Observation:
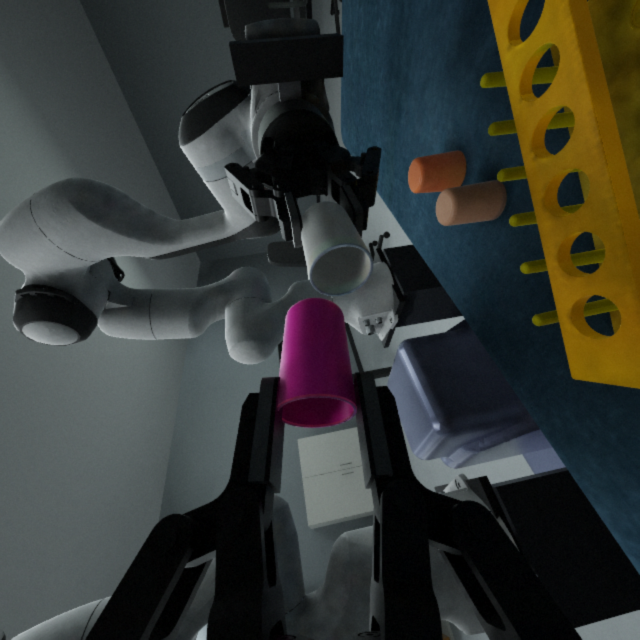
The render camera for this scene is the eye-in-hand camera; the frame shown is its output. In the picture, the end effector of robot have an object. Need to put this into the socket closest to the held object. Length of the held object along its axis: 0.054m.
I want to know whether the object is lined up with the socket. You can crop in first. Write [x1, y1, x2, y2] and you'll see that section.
[160, 140, 460, 440]
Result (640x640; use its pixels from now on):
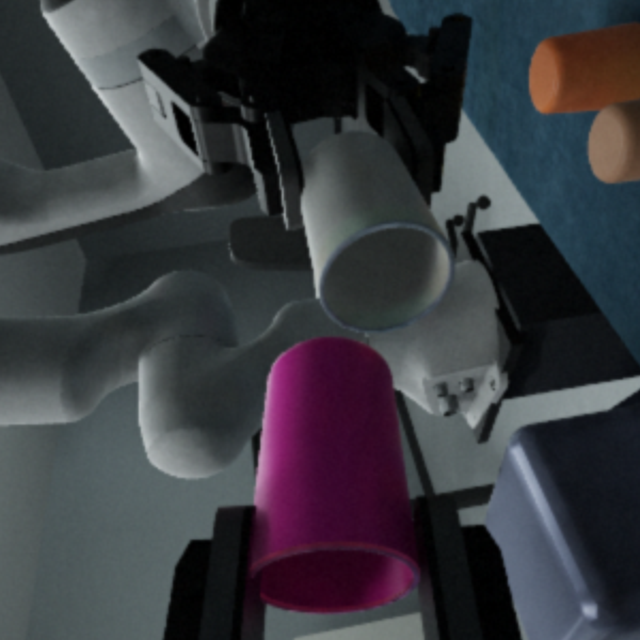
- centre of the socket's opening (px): (387, 282)
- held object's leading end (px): (330, 371)
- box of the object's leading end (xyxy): [274, 331, 386, 405]
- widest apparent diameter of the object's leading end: 112 px
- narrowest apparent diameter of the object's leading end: 74 px
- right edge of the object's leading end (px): (385, 361)
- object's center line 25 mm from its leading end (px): (333, 458)
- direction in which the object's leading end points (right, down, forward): [-0.04, -0.77, 0.64]
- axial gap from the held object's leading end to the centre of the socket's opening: 18.9 mm
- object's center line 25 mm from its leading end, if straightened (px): (350, 455)
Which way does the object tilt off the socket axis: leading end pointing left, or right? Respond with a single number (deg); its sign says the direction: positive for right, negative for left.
8.6
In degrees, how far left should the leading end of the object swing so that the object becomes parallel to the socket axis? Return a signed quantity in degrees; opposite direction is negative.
8.6
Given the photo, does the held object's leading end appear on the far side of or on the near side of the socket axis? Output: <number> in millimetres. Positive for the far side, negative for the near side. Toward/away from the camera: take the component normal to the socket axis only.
4.9
